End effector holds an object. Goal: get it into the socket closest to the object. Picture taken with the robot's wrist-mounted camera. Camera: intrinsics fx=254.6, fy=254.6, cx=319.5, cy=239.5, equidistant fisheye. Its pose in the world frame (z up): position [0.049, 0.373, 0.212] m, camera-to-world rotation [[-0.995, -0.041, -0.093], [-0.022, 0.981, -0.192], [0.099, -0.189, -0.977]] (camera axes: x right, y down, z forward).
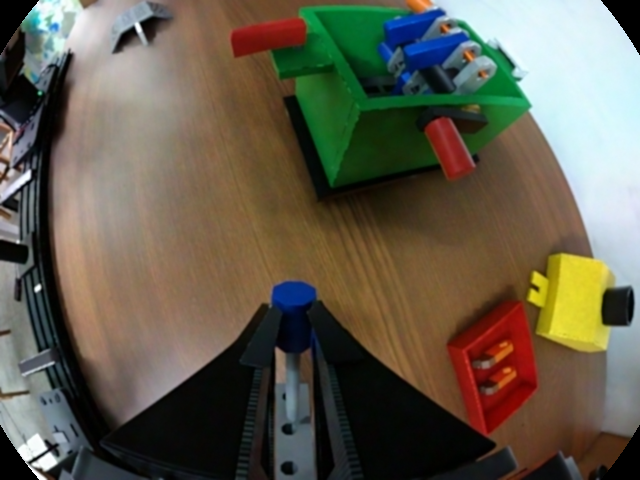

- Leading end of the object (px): (292, 420)
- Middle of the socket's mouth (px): (289, 429)
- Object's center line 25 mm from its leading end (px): (292, 398)
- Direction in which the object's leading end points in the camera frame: [-0.07, 0.94, 0.35]
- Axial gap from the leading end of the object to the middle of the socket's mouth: 4.7 mm
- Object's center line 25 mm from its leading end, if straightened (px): (292, 394)
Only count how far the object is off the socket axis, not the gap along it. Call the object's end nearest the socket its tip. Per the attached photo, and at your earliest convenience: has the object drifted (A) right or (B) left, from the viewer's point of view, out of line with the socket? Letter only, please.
A
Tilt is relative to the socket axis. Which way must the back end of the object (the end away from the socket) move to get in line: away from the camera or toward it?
Away from the camera
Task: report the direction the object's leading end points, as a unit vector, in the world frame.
[0.00, 0.85, -0.52]
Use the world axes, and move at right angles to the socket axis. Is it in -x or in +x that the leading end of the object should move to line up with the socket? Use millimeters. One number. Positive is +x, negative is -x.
2.2
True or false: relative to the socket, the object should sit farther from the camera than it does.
False
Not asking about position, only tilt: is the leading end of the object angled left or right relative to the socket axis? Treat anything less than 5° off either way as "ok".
ok
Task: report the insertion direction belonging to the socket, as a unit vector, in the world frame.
[0.00, 0.90, -0.43]
